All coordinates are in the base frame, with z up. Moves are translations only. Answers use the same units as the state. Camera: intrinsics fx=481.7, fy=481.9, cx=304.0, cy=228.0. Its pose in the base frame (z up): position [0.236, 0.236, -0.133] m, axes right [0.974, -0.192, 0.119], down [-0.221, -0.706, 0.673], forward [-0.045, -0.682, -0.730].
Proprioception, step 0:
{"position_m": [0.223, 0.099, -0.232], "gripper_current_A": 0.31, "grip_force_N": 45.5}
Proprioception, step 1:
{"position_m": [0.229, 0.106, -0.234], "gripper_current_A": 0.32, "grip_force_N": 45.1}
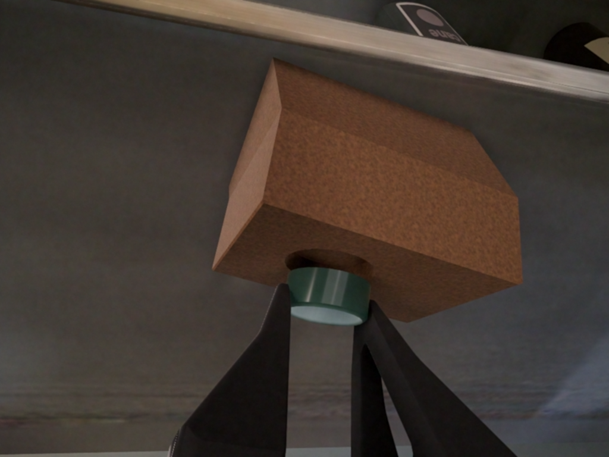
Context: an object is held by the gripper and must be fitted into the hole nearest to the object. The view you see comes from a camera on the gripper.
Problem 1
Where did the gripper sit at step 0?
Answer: [0.223, 0.099, -0.232]

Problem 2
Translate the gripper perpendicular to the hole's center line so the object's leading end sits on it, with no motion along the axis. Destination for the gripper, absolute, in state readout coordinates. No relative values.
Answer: [0.229, 0.111, -0.232]

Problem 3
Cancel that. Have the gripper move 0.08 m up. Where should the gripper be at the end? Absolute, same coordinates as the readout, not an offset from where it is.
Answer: [0.229, 0.106, -0.154]
